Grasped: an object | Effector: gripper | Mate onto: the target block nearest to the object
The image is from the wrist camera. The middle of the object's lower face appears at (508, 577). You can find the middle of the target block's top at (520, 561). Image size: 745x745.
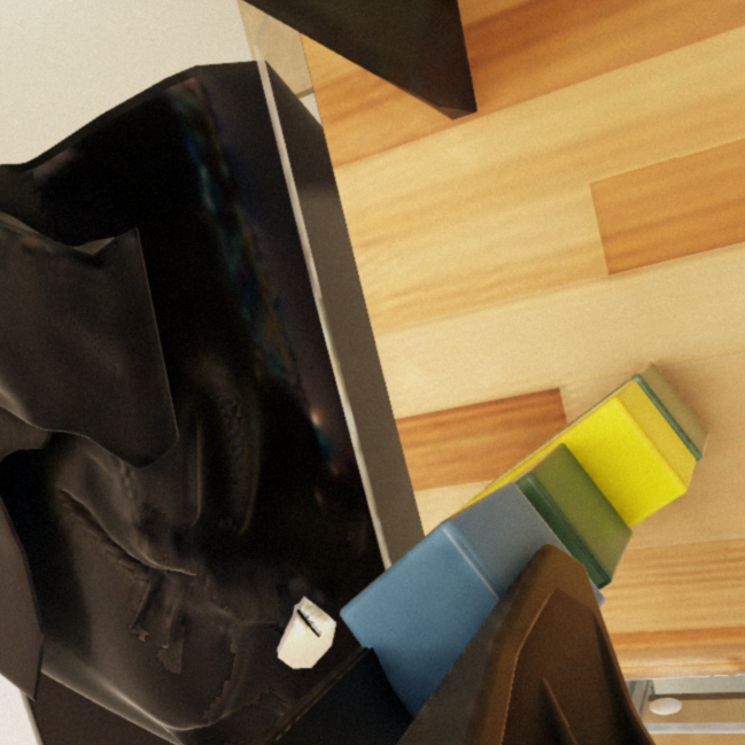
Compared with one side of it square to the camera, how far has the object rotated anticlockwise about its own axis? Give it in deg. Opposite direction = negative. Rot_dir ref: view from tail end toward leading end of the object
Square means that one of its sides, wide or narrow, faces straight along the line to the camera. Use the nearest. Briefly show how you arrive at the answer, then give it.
Across its leading end, its midline runs from (463, 520) to (554, 637)
Square to the camera, that would run from (460, 523) to (557, 634)
So it's rolled about 4° clockwise
Answer: -4
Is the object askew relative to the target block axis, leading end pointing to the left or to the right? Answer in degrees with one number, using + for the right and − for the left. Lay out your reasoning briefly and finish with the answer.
Leading end at (508, 577)
20 mm back along its center line: (464, 618)
If it were straight, that would be at (471, 625)
The difference has a component of 6.7 px to the left
At about 5.4 px/mm, that's 6.7 / 5.4 = 1.2 mm
Its tail end leans asin(1.2 / 20) = 3° that way, so its leading end points to the right
Answer: 3
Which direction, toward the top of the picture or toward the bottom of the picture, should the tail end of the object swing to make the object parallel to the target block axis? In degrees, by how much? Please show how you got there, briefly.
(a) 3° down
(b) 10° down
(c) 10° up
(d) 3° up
Leading end at (508, 577)
20 mm back along its center line: (464, 618)
If it were straight, that would be at (471, 625)
The difference has a component of 6.0 px toward the top of the picture
At about 5.27 px/mm, that's 6.0 / 5.27 = 1.1 mm
Its tail end leans asin(1.1 / 20) = 3° that way, so its leading end points toward the bottom of the picture
Answer: a
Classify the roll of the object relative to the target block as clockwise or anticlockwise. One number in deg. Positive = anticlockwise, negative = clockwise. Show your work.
Across its leading end, its midline runs from (463, 520) to (554, 637)
Matched to the target block, that would run from (466, 517) to (550, 639)
So it's rolled about 4° anticlockwise
Answer: 4
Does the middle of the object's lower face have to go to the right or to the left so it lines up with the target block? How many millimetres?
left, 1.4 mm
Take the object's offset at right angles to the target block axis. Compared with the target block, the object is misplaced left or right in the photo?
Right
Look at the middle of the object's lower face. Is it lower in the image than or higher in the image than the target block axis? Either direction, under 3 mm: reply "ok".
ok
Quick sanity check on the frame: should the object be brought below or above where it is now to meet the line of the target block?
Below
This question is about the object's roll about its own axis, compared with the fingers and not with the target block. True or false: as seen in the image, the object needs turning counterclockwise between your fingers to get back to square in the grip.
False
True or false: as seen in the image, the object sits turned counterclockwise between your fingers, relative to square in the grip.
True
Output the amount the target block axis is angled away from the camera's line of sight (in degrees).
30°
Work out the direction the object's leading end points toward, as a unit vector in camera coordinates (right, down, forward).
[0.38, -0.13, 0.91]
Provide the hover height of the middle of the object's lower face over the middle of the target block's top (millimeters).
11.9 mm
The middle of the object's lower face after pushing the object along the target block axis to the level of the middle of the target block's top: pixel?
(526, 554)
